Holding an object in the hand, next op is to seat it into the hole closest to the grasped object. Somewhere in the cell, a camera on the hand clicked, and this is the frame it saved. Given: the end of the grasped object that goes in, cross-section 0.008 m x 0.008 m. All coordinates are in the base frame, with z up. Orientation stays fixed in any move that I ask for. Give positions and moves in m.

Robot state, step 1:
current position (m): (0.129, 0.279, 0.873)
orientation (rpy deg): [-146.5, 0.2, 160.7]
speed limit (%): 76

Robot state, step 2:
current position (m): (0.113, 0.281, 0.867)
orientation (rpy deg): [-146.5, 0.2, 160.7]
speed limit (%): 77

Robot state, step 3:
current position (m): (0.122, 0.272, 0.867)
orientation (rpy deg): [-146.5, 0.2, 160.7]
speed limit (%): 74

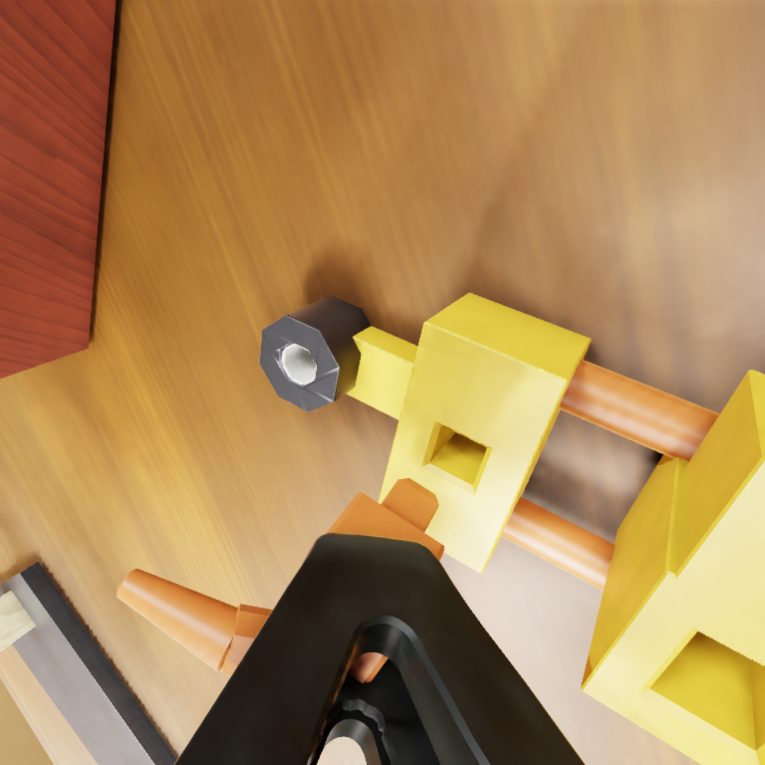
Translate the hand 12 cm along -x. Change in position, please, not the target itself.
(-0.120, 0.000, 0.000)
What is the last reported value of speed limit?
74%
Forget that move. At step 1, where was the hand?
(0.129, 0.279, 0.873)
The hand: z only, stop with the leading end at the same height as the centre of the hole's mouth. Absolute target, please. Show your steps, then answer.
Now at (0.122, 0.272, 0.867)
Move by (0.000, 0.000, -0.006)
x: 0.122 + 0.000 = 0.122
y: 0.272 + 0.000 = 0.272
z: 0.867 - 0.006 = 0.861
So: (0.122, 0.272, 0.861)
